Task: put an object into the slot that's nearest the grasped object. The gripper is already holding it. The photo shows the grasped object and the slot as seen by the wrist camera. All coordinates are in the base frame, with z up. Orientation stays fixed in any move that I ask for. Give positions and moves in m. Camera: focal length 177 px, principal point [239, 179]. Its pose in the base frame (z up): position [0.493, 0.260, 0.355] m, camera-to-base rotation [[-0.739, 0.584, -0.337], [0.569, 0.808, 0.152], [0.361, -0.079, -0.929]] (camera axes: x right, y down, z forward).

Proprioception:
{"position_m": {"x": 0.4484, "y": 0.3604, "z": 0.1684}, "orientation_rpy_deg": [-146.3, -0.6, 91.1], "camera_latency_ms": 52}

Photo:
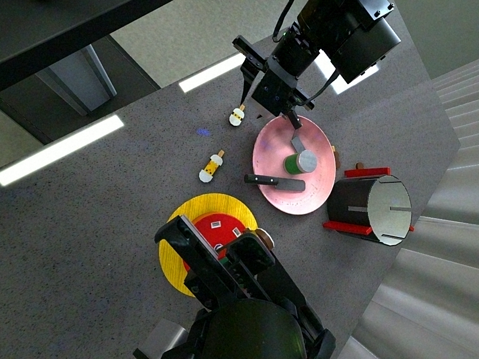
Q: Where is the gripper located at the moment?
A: {"x": 0.4484, "y": 0.3604, "z": 0.1684}
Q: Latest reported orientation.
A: [-146.3, -0.6, 91.1]
